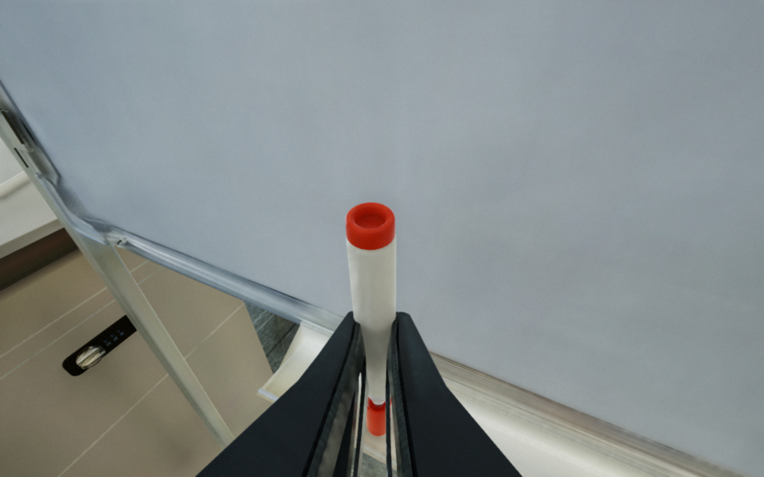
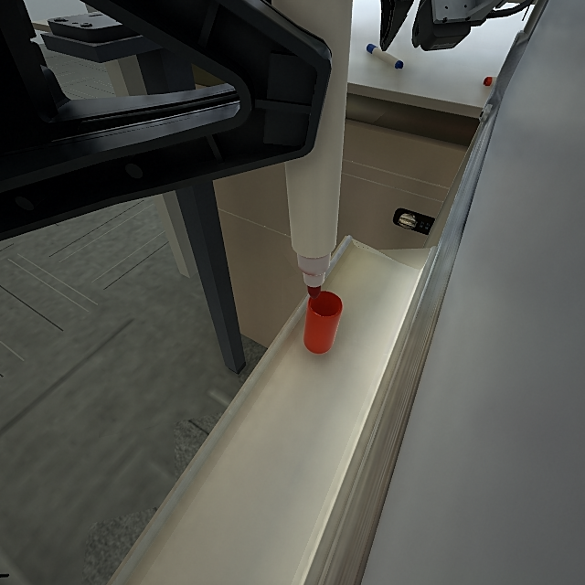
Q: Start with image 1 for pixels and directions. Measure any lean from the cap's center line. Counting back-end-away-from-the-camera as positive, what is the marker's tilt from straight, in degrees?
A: -4 degrees
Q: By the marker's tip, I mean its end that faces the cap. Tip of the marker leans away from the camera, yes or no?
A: Yes
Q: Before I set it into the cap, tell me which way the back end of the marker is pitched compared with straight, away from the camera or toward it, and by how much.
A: Toward the camera by 4°
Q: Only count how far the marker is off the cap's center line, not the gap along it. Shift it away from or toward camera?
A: Away
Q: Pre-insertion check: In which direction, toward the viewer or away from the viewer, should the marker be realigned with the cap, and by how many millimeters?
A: Away from the viewer, 4 mm
